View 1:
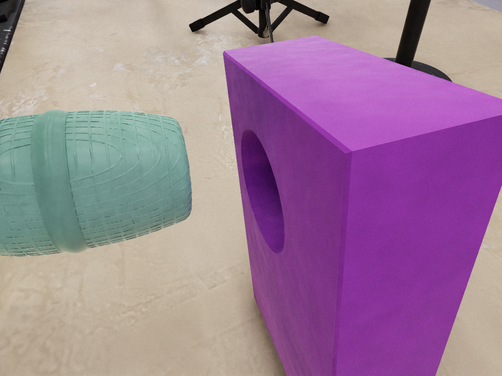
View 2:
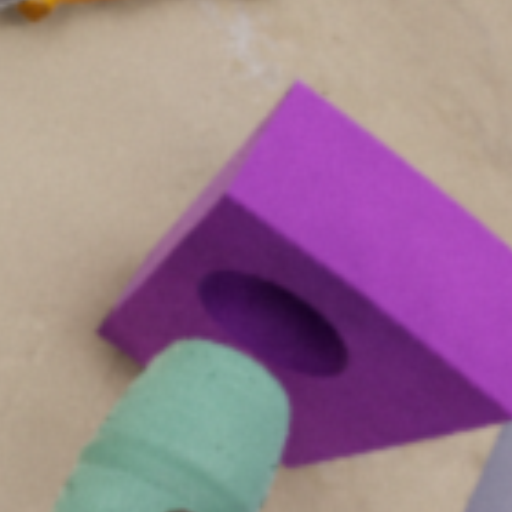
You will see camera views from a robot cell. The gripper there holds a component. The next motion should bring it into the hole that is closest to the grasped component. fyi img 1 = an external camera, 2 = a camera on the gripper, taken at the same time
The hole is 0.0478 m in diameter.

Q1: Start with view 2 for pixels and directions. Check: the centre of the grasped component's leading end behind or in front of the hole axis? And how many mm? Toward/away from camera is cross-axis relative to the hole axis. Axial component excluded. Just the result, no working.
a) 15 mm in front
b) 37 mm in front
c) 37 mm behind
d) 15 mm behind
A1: a
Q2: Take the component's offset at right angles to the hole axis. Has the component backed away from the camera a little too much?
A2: No
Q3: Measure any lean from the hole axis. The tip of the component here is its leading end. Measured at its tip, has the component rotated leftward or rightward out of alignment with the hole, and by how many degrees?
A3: Leftward, 2°
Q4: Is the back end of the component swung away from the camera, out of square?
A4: No
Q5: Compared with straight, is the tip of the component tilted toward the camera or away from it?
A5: The tip is tilted 7° away from the camera.
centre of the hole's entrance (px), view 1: [260, 191]
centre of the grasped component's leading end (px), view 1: [186, 167]
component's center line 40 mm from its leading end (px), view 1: [61, 183]
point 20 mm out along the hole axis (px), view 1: [208, 204]
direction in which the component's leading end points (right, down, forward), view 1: [0.95, -0.14, 0.28]
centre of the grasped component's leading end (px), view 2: [231, 377]
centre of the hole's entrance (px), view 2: [271, 326]
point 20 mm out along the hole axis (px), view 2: [237, 384]
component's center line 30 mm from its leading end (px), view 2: [176, 474]
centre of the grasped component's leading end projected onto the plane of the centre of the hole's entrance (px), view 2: [275, 301]
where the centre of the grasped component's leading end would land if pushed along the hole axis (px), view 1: [252, 152]
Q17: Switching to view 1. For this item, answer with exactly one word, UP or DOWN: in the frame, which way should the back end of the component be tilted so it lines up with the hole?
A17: DOWN
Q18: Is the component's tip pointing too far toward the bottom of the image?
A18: Yes
